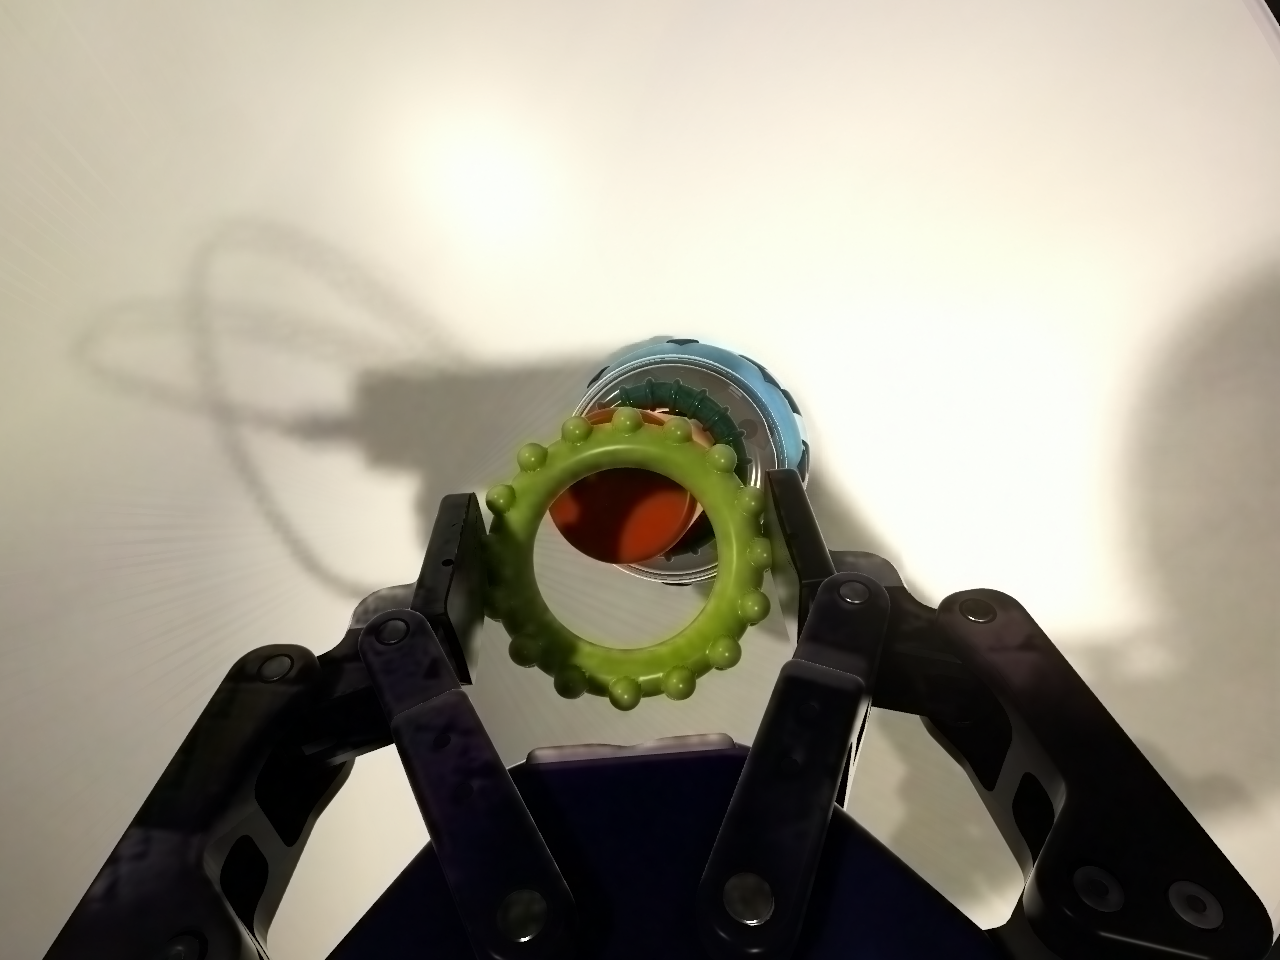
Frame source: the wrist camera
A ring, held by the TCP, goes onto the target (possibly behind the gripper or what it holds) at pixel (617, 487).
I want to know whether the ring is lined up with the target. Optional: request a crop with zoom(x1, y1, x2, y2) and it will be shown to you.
zoom(360, 240, 880, 760)
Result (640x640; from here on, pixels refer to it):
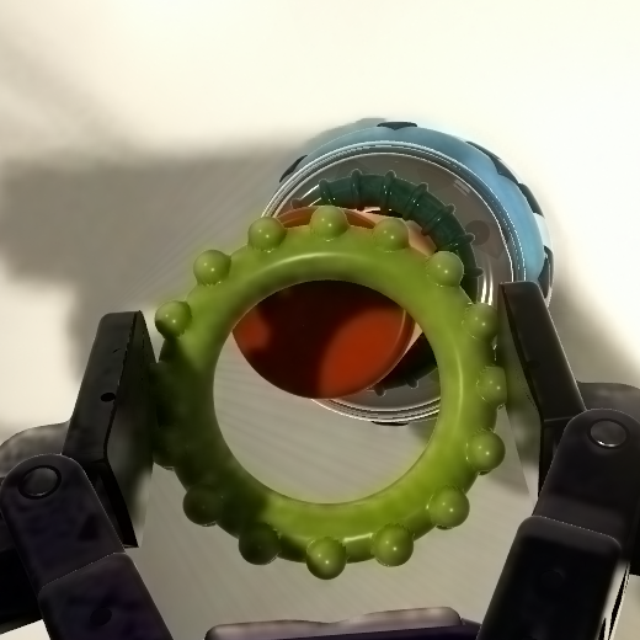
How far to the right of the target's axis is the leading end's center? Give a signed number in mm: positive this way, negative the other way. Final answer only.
5.0
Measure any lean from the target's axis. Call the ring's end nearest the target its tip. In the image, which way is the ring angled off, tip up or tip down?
Tip down
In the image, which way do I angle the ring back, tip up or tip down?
Tip up
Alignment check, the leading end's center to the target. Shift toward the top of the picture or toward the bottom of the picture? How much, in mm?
16.1 mm up
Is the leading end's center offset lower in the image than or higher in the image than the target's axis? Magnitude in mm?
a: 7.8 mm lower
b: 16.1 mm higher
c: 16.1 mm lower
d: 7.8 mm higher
c
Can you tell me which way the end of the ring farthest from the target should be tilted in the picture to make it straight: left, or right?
Left
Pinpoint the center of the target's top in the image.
(317, 304)
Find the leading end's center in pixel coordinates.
(328, 394)
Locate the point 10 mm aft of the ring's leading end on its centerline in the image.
(326, 386)
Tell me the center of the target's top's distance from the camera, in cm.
19.5 cm
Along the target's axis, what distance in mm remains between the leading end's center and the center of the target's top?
Can't tell exactly when looking along the axis: about 1 to 21 mm. A look from the side would help.
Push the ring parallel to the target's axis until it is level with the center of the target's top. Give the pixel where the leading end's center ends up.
(341, 383)
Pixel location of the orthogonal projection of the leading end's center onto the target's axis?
(302, 309)
